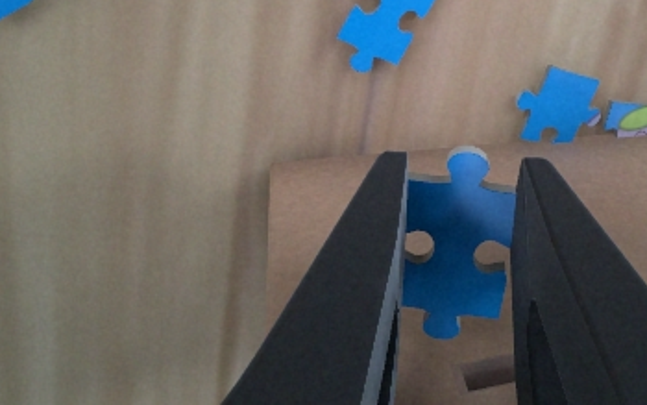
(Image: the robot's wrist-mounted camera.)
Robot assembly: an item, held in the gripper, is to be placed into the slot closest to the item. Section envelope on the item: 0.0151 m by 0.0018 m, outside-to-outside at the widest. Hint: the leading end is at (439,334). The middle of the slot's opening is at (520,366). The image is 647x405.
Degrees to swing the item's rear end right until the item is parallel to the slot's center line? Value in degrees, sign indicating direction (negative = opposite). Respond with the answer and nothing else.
-3.3
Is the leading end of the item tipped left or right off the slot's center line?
left
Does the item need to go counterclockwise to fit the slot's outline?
Yes
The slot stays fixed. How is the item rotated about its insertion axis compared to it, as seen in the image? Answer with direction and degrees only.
clockwise 17.8 degrees
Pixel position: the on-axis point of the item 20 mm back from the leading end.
(459,216)
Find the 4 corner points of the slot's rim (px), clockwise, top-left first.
(459,365), (567,343), (581,367), (468,391)
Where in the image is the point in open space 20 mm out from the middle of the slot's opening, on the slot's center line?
(538,253)
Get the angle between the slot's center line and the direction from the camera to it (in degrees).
41.0
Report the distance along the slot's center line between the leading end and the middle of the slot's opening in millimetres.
4.9 mm
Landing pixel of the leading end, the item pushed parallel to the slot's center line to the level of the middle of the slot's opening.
(437,360)
